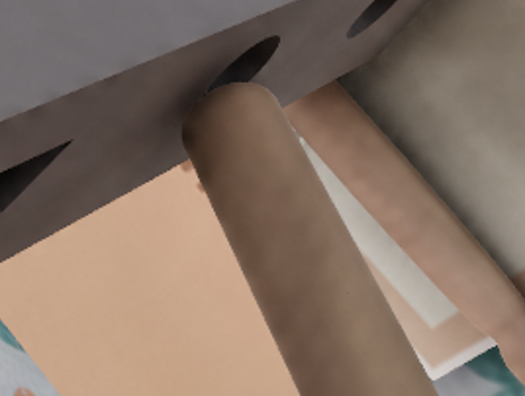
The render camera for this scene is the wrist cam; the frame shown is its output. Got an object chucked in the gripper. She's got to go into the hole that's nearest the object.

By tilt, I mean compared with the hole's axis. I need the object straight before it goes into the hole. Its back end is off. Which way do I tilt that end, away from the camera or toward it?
Away from the camera.

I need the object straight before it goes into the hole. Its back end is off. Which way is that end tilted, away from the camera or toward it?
Toward the camera.

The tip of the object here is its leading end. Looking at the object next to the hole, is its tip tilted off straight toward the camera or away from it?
Its tip is tilted off away from the camera.

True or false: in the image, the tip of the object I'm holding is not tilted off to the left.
True

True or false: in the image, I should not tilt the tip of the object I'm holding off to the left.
False

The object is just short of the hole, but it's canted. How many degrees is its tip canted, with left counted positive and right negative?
-11°

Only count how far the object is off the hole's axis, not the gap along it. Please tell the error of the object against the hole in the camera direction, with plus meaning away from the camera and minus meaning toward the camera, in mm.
-4.9 mm

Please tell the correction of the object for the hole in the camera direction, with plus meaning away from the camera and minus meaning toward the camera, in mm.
+4.9 mm

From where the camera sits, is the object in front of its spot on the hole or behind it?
in front

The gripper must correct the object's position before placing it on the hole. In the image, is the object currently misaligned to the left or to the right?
To the left

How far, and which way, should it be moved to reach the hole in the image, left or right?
5.6 mm right

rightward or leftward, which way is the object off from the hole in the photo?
leftward
